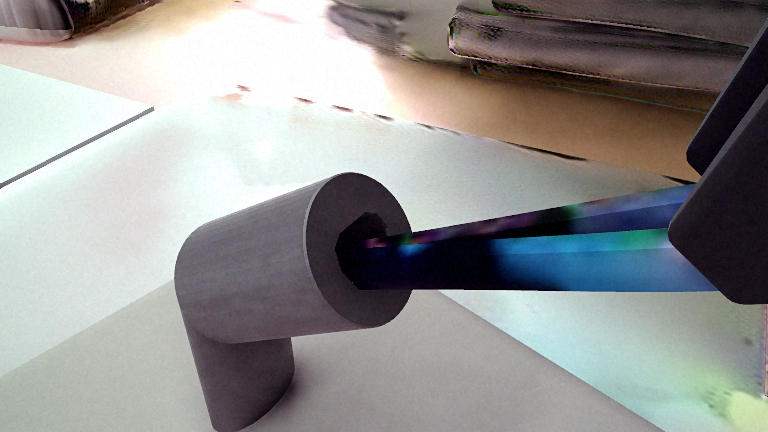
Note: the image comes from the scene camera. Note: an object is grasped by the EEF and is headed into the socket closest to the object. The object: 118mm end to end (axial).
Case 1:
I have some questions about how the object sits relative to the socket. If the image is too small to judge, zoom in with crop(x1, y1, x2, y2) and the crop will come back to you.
crop(230, 22, 640, 432)
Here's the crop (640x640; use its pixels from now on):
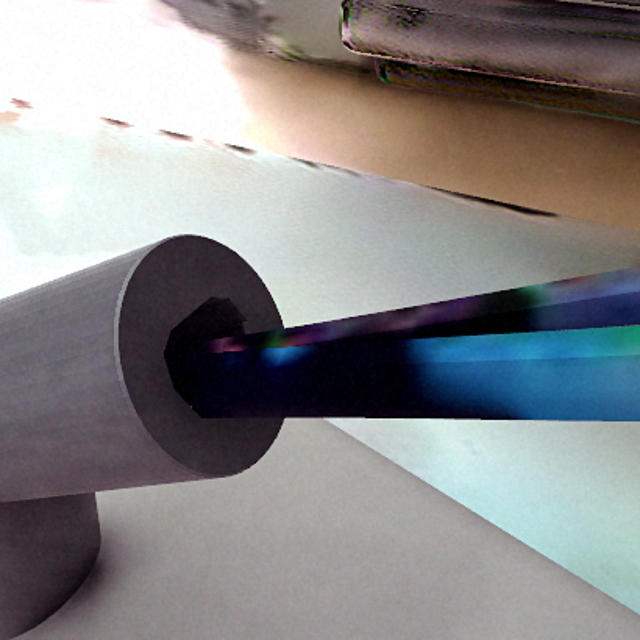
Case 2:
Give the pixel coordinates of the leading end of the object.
(208, 379)
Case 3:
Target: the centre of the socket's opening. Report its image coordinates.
(212, 352)
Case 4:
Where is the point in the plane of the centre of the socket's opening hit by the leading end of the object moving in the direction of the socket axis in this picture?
(199, 381)
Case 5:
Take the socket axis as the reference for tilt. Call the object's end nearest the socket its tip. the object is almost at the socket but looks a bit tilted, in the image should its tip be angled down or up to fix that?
its tip should be angled down.
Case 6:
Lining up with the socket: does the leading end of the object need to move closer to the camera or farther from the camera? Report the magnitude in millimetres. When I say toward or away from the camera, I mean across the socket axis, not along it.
4.1 mm farther
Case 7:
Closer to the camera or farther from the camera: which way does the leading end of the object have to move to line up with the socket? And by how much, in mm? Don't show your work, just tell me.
4.1 mm farther
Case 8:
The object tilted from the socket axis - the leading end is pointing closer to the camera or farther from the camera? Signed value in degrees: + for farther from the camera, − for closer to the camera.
-3
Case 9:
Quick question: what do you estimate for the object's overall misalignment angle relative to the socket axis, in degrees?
6
